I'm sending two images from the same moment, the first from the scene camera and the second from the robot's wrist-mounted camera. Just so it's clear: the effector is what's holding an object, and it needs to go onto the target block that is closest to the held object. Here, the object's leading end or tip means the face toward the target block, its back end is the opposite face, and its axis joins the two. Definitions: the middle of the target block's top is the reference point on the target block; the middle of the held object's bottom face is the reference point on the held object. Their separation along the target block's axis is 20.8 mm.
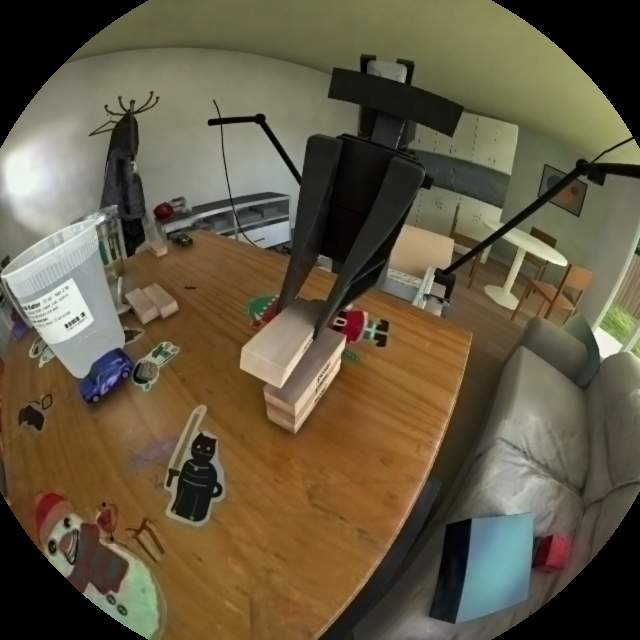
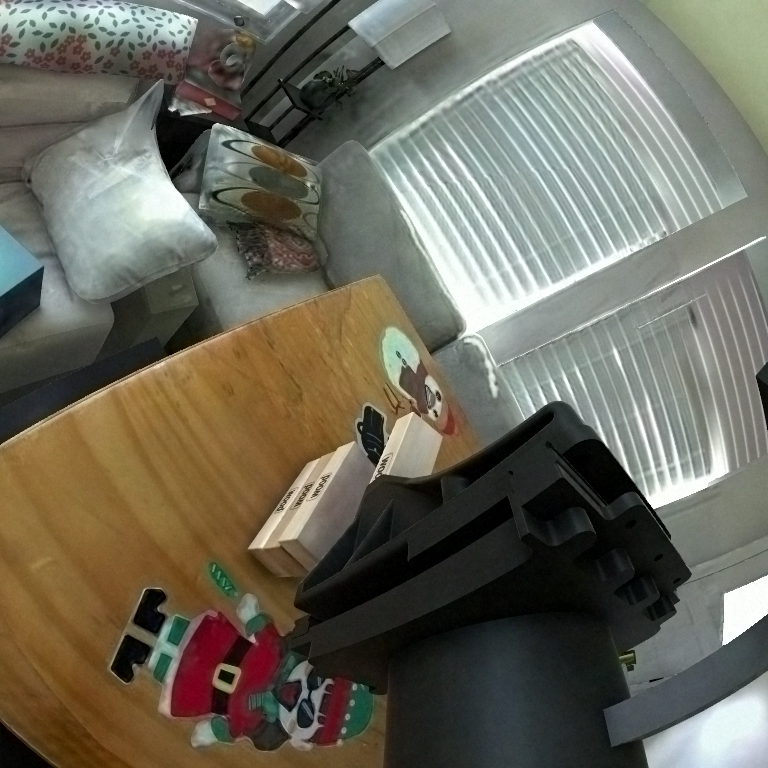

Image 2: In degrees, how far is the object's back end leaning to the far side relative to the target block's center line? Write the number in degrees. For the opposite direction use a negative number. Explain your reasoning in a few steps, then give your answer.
Leading end at [390, 486]
10 mm back along its center line: [402, 482]
If it were straight, that would be at [406, 481]
The difference has a component of 2.9 px to the near side
At about 1.08 px/mm, that's 2.9 / 1.08 = 2.7 mm
Its back end leans asin(2.7 / 10) = 16° that way, so its leading end points to the far side
Answer: -16
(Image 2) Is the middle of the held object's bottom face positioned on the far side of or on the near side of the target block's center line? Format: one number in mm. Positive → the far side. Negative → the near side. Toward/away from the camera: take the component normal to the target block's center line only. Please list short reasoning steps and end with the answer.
Image 2: leading end at [390, 486], target block at [343, 500]
Image 1: leading end at [287, 343], target block at [309, 358]
Let g be the gap along the axis, d the offset away from image 2's camera, and s the offset downward in image 2
s ≈ 0.0 mm
In image 2 it looks 25.7 mm out along the axis: 0.74 g + 0.68 d = 25.7
In image 1 it looks 9.1 mm out along the axis: 0.68 g - 0.33 d + 0.66 s = 9.1
Solving: g = 20.8 mm, d = 15.2 mm
Answer: 15.2
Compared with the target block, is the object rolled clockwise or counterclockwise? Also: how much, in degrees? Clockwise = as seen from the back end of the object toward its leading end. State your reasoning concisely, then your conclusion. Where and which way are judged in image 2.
Across its leading end, its midline runs from [373, 473] to [407, 498]
Matched to the target block, that would run from [374, 470] to [405, 501]
So it's rolled about 10° counterclockwise
Answer: Counterclockwise, 10°
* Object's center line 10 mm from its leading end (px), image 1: [291, 330]
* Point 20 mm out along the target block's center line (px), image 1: [310, 337]
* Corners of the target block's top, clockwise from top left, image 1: [319, 323], [347, 334], [295, 406], [261, 387]
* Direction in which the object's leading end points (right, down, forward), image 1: [-0.29, 0.82, 0.49]
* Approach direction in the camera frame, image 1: [-0.06, 0.78, 0.62]
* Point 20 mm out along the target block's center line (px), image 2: [372, 491]
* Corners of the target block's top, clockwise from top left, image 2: [354, 439], [379, 470], [329, 572], [294, 538]
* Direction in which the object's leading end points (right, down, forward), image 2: [-0.60, 0.38, 0.71]
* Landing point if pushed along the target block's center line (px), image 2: [361, 494]
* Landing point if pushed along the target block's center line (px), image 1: [288, 365]
